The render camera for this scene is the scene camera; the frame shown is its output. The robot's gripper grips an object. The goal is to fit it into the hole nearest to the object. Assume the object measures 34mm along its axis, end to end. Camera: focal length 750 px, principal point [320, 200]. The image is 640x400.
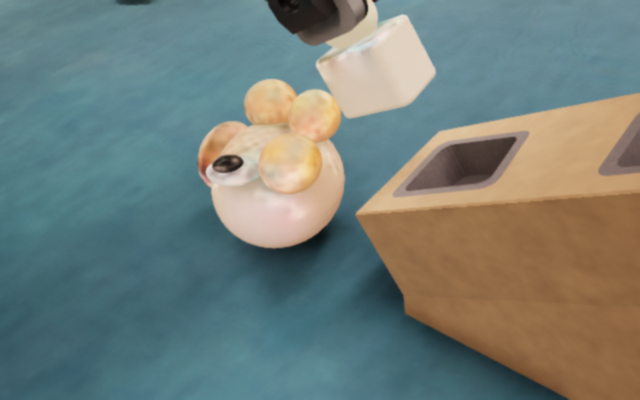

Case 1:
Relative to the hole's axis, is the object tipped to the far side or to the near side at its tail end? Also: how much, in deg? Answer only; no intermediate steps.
1.2 degrees to the near side

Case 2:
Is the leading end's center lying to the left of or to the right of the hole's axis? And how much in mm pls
8.2 mm left

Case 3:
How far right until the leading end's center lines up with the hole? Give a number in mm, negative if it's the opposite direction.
8.2

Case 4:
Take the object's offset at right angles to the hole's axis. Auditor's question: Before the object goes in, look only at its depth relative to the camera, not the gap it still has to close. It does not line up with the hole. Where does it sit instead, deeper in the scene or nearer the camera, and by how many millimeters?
Deeper in the scene, 17.4 mm

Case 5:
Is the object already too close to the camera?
No

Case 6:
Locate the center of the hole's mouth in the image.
[463, 162]

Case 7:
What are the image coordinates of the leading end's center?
[394, 95]

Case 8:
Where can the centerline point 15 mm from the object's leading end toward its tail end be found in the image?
[369, 51]

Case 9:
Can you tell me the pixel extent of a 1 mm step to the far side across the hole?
1.3

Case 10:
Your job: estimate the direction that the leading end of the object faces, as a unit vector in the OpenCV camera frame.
[0.50, 0.80, 0.33]

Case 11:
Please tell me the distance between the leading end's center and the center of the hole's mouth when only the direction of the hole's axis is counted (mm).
21.9

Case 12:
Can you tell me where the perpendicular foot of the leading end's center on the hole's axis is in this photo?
[427, 95]

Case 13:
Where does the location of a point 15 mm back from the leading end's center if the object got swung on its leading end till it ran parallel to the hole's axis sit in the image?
[369, 51]
